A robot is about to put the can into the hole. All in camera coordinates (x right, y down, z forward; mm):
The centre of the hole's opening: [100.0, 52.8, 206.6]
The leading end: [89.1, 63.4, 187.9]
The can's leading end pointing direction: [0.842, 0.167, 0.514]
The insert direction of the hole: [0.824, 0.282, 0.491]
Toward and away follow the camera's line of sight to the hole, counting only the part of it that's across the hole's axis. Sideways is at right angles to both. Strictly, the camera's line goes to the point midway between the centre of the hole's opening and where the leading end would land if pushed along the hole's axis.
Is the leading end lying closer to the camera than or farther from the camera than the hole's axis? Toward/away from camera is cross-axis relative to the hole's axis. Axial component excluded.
Closer

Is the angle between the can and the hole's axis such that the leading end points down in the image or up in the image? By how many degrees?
Up, 7°

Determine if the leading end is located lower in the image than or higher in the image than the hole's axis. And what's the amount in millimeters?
Lower, 15.9 mm
